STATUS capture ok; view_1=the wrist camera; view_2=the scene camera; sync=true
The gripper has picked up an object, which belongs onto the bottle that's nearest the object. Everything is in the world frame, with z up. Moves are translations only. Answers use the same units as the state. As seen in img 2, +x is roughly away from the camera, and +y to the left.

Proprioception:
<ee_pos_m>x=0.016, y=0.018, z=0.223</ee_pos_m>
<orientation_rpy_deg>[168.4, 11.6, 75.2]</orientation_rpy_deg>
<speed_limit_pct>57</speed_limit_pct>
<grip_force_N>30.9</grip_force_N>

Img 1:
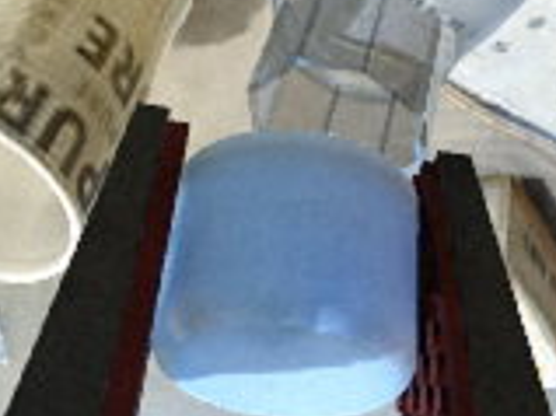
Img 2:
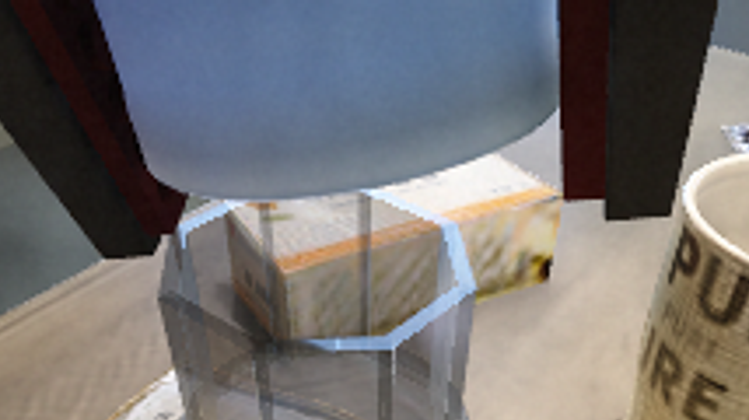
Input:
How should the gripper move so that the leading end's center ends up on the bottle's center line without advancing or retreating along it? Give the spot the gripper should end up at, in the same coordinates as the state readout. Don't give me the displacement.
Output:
x=0.013, y=0.021, z=0.223

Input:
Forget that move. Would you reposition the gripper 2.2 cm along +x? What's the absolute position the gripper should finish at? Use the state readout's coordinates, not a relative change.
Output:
x=0.038, y=0.018, z=0.223
